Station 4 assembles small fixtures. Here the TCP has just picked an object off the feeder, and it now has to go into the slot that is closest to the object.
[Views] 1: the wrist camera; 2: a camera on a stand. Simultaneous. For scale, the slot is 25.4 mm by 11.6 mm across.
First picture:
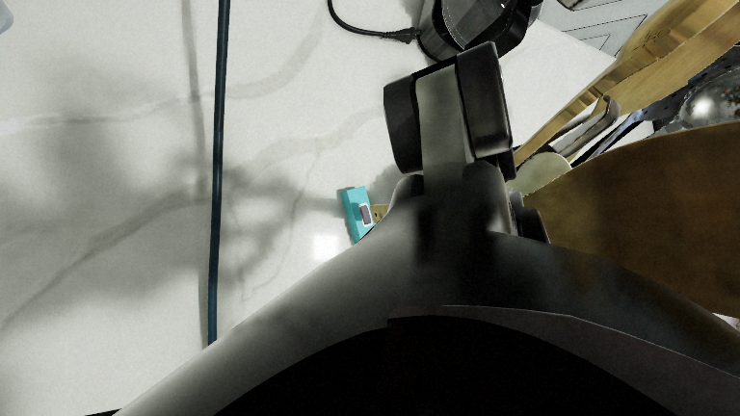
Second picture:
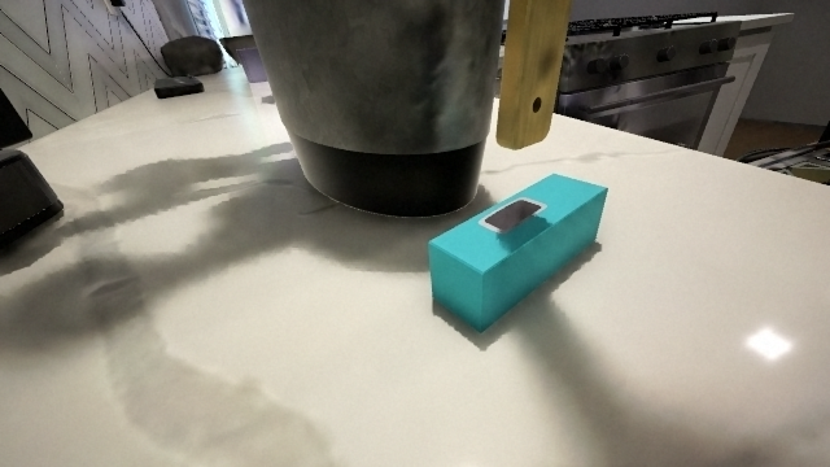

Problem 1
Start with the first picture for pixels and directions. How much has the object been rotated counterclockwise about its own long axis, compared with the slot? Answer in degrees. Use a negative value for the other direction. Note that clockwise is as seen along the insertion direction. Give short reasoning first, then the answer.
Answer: Across its leading end, its midline runs from (371, 206) to (375, 221)
Matched to the slot, that would run from (371, 206) to (375, 221)
So it's rolled about 0°
Final answer: 0
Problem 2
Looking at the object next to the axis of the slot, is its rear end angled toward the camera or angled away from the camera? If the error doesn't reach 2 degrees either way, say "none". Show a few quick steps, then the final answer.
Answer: If it were straight, the object would be seen about 25° from end-on
It's seen about 25° from end-on
Its rear end leans 25 - 25 = 0°
Final answer: none
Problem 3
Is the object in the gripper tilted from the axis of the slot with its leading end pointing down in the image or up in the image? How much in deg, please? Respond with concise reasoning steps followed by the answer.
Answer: Leading end at (373, 213)
50 mm back along its center line: (393, 214)
If it were straight, that would be at (393, 211)
The difference has a component of 2.7 px down in the image
At about 0.96 px/mm, that's 2.7 / 0.96 = 2.8 mm
Its rear end leans asin(2.8 / 50) = 3° that way, so its leading end points up in the image
Final answer: up, 3 degrees
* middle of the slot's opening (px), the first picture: (365, 214)
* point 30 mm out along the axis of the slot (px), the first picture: (375, 213)
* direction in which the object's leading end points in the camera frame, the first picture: [-0.40, 0.01, 0.92]
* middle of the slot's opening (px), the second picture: (512, 213)
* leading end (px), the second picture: (520, 144)
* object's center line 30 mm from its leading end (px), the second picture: (533, 49)
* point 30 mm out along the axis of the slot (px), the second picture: (518, 141)
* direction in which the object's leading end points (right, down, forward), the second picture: [0.04, 0.85, 0.52]
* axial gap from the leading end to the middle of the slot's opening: 29.2 mm
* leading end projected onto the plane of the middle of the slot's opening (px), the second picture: (514, 215)
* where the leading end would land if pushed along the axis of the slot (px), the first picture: (364, 214)
